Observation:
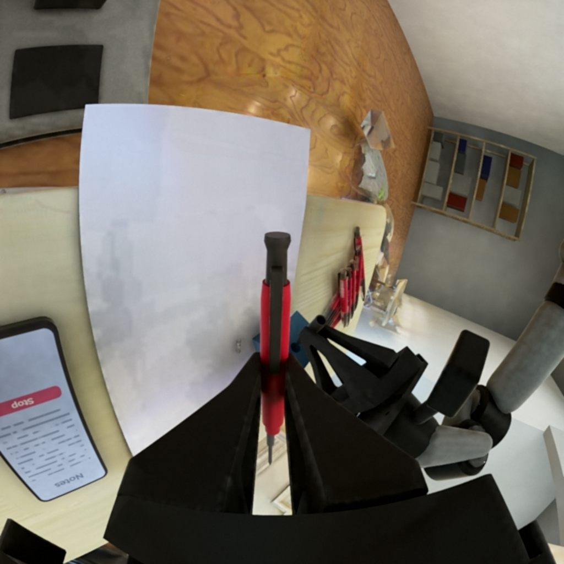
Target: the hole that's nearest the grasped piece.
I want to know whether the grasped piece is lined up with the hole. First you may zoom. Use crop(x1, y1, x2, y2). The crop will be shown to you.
crop(230, 290, 330, 390)
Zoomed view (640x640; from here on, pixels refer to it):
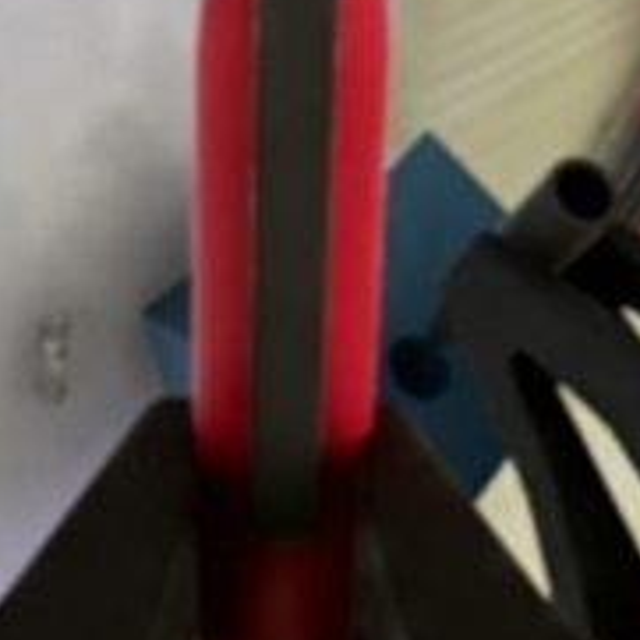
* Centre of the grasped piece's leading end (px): (430, 346)
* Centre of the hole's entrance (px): (419, 367)
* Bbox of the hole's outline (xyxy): [388, 334, 449, 401]
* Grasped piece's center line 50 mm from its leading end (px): (576, 198)
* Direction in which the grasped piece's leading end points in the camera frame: [-0.33, 0.56, 0.76]
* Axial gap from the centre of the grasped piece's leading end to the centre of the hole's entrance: 0.3 mm
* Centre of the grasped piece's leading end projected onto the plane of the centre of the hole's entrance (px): (428, 347)
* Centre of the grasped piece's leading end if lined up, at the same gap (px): (420, 366)

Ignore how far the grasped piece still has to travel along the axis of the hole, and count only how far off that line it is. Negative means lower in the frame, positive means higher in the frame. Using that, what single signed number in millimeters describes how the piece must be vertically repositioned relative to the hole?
-1.7 mm

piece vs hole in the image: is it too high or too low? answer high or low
high

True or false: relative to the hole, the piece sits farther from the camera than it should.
True

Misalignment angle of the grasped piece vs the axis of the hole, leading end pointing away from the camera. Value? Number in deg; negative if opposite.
+10.9

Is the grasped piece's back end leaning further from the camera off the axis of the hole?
No
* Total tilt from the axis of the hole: 12.1 deg
